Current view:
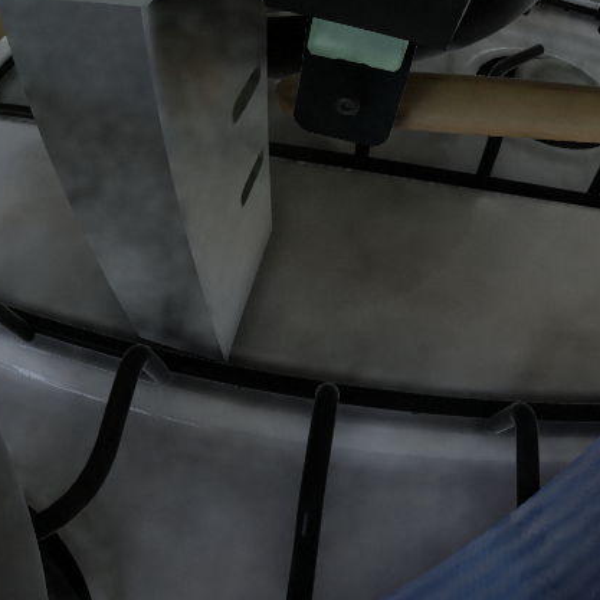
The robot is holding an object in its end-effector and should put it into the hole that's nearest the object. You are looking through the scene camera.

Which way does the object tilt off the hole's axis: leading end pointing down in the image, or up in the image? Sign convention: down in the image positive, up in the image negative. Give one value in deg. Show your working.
Leading end at (278, 93)
50 mm back along its center line: (474, 101)
If it were straight, that would be at (468, 130)
The difference has a component of 28.6 px up in the image
At about 3.99 px/mm, that's 28.6 / 3.99 = 7.2 mm
Its rear end leans asin(7.2 / 50) = 8° that way, so its leading end points down in the image
Final answer: 8
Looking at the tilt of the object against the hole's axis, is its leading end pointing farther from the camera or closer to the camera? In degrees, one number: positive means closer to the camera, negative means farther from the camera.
-7
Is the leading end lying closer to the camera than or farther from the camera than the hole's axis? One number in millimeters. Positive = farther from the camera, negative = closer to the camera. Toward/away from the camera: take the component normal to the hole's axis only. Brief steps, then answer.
Leading end at (278, 93), hole at (247, 92)
Gap along the axis ≈ 8.8 mm
Pushed straight in, it lands at (246, 87)
Its miss has a component of 1.3 px closer to the camera
Scale that way ≈ 1.11 px/mm
Offset = 1.3 / 1.11 = 1.2 mm
Final answer: -1.2
